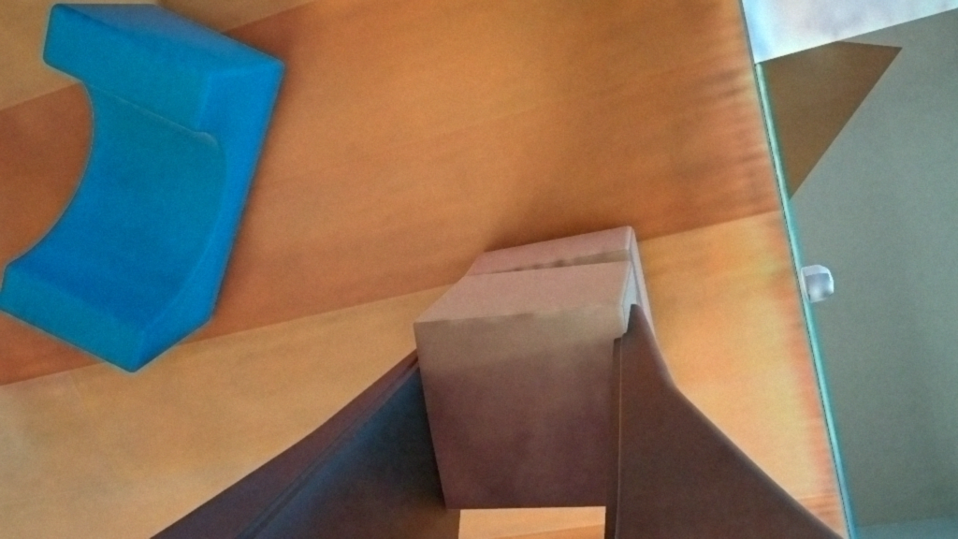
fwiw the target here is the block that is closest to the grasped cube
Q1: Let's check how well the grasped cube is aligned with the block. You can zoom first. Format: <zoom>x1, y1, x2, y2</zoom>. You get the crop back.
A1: <zoom>360, 170, 710, 520</zoom>
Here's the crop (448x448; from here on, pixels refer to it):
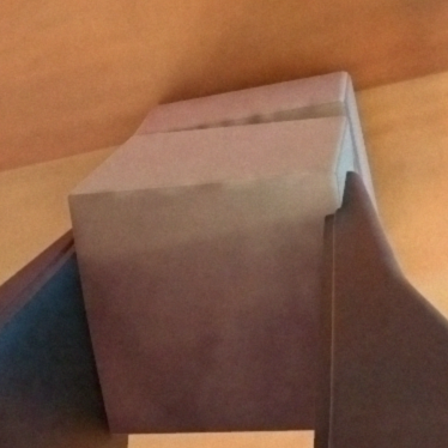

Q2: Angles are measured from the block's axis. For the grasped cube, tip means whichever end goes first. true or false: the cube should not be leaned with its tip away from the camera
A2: true

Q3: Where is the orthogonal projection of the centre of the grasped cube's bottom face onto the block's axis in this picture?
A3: [253, 228]

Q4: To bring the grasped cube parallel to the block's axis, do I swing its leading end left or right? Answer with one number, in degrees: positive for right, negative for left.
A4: -2

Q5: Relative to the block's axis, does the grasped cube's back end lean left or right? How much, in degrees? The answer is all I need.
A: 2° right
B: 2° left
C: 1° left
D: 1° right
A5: B

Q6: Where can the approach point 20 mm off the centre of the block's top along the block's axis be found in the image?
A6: [238, 280]

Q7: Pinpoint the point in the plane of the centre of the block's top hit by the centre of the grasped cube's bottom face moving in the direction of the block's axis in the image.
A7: [253, 217]

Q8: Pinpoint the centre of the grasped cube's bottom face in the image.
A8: [249, 229]

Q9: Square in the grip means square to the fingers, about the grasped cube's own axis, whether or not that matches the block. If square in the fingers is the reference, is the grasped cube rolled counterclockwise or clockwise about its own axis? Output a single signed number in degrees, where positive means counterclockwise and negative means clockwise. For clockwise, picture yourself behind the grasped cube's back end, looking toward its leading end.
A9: -5

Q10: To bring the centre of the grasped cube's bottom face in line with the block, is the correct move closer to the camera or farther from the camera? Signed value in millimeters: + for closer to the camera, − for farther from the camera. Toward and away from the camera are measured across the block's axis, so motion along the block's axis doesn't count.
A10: 0

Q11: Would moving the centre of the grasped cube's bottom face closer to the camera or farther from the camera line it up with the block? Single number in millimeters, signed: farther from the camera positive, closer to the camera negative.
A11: 0

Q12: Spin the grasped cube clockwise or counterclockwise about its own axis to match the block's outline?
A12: counterclockwise

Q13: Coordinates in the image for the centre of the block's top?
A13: [256, 216]

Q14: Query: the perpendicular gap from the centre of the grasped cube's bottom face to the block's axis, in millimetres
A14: 1
